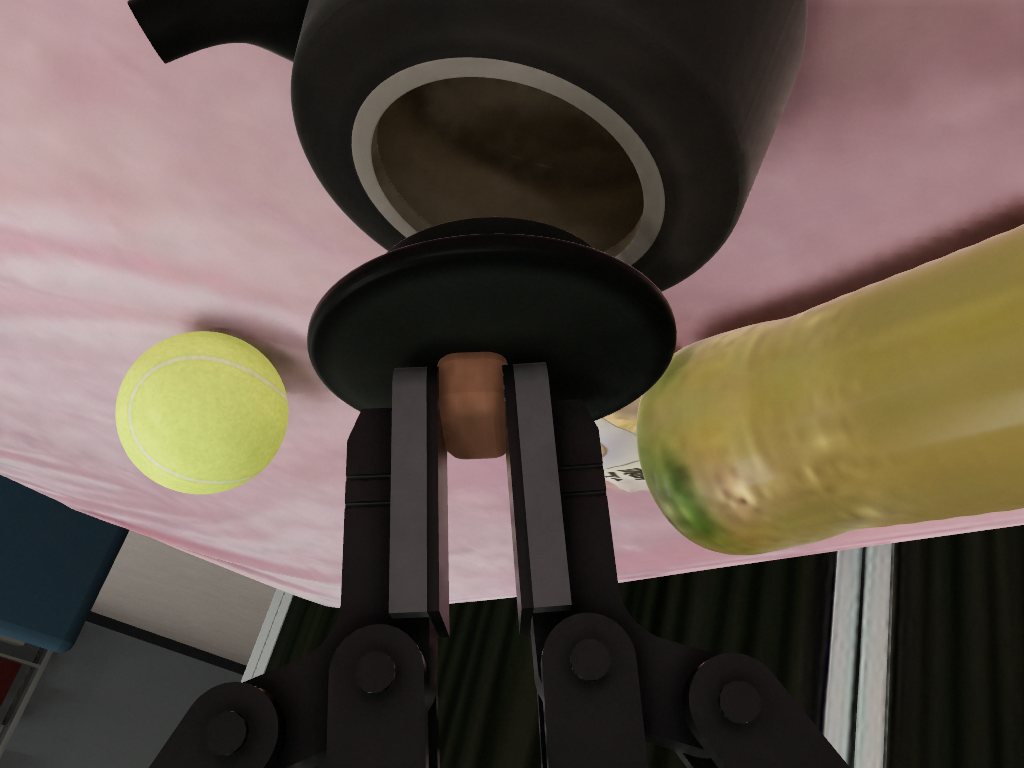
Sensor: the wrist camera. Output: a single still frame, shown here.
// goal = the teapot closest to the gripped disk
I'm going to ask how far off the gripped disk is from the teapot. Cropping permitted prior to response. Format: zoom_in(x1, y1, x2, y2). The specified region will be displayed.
zoom_in(260, 0, 820, 560)
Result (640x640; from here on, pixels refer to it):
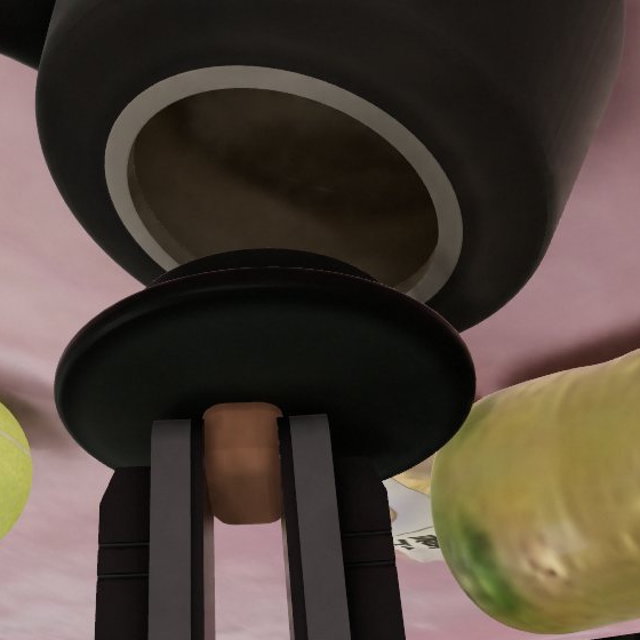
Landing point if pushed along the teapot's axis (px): (297, 232)
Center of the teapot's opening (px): (279, 217)
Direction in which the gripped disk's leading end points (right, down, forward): [-0.03, -0.87, 0.49]
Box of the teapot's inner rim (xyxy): [127, 88, 438, 317]
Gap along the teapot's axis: 21.2 mm

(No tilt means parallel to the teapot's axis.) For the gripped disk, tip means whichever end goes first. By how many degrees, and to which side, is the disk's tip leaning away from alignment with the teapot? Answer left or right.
15 degrees, left

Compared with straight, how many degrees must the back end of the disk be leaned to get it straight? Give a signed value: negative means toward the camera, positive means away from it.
+3°
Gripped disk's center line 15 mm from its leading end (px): (266, 423)
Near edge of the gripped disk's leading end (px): (292, 247)
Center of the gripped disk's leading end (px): (264, 337)

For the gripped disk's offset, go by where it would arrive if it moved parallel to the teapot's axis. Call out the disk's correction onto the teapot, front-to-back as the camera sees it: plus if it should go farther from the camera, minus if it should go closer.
-1.9 mm

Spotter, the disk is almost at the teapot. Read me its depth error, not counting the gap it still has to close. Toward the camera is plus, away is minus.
-1.9 mm
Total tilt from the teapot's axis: 16 degrees
